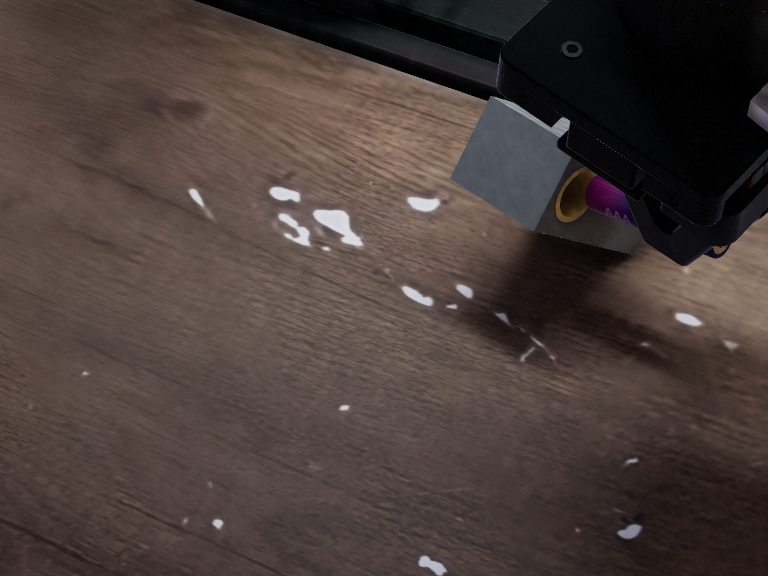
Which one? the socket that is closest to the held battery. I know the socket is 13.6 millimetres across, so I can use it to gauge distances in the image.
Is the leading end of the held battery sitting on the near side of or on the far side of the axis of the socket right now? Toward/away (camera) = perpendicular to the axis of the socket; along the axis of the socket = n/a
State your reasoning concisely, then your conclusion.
Leading end at (594, 190), socket at (577, 194)
Gap along the axis ≈ 0.9 mm
Pushed straight in, it lands at (592, 189)
Its miss has a component of 9.9 px to the far side
Scale that way ≈ 1.97 px/mm
Offset = 9.9 / 1.97 = 5.0 mm
Answer: far side
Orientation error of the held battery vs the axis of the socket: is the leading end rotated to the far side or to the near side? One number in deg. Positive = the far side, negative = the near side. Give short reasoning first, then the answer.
If it were straight, the held battery would be seen about 58° from end-on
It's seen about 56° from end-on
Its back end leans 58 - 56 = 2° to the near side, so its leading end points to the far side
Answer: 2
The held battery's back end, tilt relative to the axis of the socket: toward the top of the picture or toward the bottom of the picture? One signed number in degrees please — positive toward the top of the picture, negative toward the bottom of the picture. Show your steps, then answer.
Leading end at (594, 190)
10 mm back along its center line: (623, 201)
If it were straight, that would be at (621, 207)
The difference has a component of 5.3 px toward the top of the picture
At about 3.71 px/mm, that's 5.3 / 3.71 = 1.4 mm
Its back end leans asin(1.4 / 10) = 8° that way, so its leading end points toward the bottom of the picture
Answer: 8
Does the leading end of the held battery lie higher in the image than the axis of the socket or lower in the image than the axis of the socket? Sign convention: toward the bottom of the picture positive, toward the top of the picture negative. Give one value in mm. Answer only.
-3.4
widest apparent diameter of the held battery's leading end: 37 px
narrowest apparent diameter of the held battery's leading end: 21 px
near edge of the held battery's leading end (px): (585, 185)
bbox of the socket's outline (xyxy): [559, 172, 594, 216]
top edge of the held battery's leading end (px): (602, 173)
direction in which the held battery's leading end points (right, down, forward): [-0.73, -0.32, 0.60]
